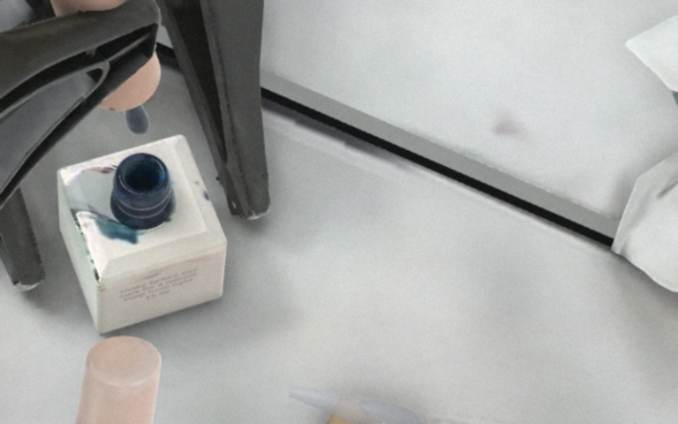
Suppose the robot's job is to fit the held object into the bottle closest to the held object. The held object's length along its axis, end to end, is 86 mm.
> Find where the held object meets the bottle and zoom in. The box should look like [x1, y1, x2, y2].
[10, 0, 260, 250]
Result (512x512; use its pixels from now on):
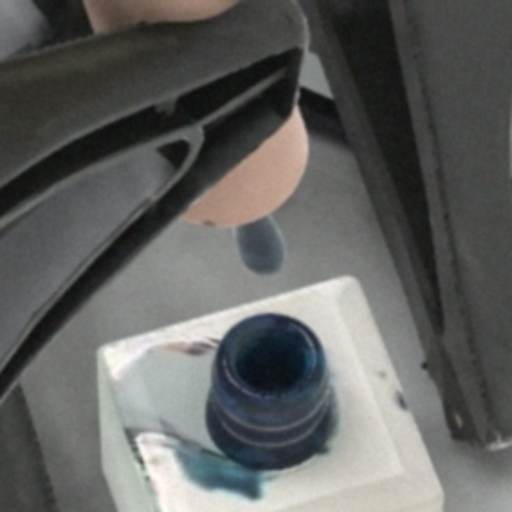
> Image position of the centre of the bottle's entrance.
(270,357)
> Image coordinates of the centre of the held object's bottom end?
(265,261)
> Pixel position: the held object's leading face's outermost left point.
(243,262)
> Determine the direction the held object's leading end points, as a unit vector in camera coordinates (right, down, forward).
[0.07, 0.37, 0.93]
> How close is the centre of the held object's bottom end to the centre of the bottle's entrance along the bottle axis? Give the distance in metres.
0.0242 m
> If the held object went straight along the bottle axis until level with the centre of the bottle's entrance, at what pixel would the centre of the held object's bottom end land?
(263,379)
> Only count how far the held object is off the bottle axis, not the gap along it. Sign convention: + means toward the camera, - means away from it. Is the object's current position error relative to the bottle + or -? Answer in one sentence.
The error is +.
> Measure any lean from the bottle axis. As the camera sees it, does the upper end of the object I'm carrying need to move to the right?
Yes
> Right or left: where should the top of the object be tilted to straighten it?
right
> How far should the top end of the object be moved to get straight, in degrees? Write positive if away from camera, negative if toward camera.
+6°
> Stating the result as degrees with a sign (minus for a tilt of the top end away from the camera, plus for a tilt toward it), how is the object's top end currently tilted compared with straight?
+6°
